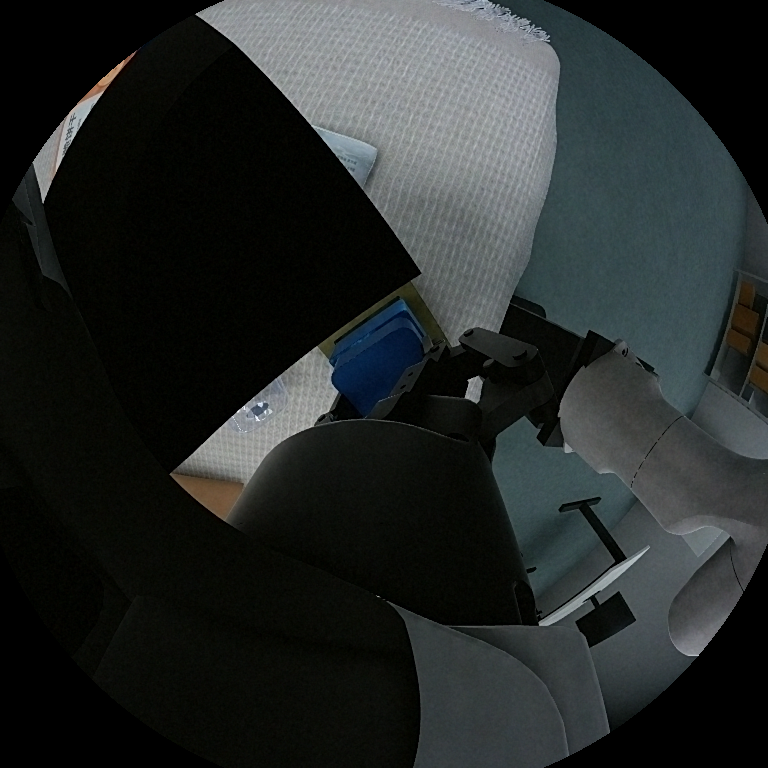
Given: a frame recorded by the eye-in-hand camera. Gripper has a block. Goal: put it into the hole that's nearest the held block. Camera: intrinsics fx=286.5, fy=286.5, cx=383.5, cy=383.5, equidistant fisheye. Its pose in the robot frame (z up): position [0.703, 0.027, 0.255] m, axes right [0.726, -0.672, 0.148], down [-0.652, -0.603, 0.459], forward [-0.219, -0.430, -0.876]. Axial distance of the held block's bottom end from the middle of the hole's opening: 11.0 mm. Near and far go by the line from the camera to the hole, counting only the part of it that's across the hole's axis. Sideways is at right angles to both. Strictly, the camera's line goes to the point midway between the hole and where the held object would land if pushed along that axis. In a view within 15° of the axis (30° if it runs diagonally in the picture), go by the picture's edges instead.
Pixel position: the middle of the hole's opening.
(387, 348)
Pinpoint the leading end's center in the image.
(391, 352)
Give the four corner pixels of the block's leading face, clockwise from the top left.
(335, 343), (402, 298), (444, 361), (381, 400)
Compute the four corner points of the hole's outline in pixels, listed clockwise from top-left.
(333, 342), (398, 295), (438, 355), (378, 395)
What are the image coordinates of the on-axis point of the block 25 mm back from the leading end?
(391, 365)
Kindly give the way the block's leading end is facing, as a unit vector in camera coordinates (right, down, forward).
[0.00, -0.47, 0.88]
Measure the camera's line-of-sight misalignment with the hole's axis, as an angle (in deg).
22
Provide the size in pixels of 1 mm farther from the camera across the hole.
1.1
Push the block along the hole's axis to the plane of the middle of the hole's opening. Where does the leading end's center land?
(388, 348)
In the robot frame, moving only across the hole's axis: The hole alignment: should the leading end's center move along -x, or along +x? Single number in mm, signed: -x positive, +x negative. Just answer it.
1
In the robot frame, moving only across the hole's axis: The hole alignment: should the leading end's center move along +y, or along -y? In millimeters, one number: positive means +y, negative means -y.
0
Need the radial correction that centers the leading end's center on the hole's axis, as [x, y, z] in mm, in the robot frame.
[-1.0, 0.3, 0.0]
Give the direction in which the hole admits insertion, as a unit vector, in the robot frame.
[0.00, 0.00, -1.00]
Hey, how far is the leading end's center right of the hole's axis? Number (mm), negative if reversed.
1
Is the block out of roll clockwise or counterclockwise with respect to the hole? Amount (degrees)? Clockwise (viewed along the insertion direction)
1° counterclockwise
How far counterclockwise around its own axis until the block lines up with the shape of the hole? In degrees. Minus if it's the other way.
-1
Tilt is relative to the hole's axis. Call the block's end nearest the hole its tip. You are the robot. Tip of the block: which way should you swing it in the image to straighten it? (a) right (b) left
b
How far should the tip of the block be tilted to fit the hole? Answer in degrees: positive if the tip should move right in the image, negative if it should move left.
-8°
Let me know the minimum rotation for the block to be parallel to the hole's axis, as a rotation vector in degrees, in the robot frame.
[5, 7, 0]
